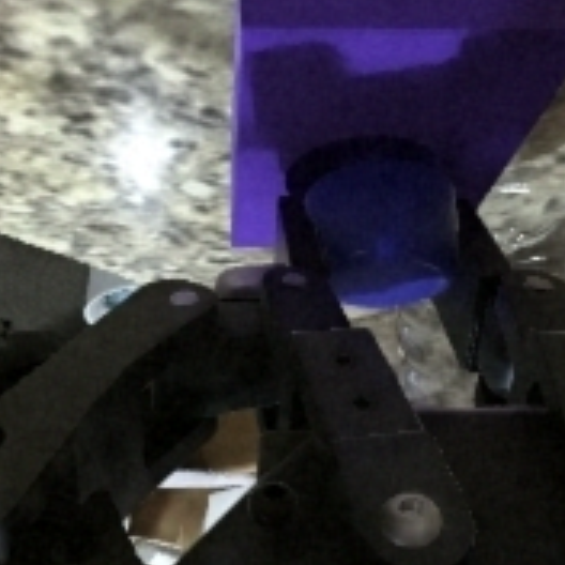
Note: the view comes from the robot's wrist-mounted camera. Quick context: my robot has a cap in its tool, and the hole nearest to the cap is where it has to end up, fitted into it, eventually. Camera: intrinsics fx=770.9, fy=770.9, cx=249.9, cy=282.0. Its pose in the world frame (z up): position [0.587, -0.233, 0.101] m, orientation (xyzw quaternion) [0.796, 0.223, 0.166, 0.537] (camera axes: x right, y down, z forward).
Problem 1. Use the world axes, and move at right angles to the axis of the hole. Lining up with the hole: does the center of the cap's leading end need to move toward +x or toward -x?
-x

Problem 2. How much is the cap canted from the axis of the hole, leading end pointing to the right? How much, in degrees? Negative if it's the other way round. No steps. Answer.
1

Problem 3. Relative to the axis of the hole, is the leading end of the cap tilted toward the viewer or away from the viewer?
Away

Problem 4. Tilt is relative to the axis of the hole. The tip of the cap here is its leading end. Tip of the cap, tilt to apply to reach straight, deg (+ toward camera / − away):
3°

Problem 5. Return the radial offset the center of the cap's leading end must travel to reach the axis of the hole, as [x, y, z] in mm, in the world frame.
[-3.4, -0.8, 0.0]

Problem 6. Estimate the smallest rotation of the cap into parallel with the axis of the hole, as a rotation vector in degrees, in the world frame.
[2, 3, 0]

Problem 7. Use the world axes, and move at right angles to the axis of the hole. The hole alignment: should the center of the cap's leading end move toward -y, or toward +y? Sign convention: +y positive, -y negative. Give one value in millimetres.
-0.8

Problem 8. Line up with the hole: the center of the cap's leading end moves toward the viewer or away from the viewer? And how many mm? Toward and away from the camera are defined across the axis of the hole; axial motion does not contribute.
Toward, 1.8 mm

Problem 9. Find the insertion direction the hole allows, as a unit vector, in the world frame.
[0.00, 0.00, -1.00]

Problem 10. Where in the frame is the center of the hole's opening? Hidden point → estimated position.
[361, 177]

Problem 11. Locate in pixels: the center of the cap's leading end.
[378, 199]

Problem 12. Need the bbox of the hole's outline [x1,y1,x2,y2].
[284, 135, 440, 212]

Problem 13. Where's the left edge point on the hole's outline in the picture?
[285, 186]

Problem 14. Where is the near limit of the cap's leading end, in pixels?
[375, 158]

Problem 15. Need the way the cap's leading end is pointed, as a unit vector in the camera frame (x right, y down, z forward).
[0.00, -0.91, 0.42]

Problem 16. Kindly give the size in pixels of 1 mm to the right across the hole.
4.8

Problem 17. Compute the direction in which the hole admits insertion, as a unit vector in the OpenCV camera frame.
[-0.03, -0.93, 0.37]

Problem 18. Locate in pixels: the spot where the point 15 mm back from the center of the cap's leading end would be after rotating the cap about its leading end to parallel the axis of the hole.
[384, 264]

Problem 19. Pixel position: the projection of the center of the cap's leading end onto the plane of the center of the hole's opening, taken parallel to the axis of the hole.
[376, 180]
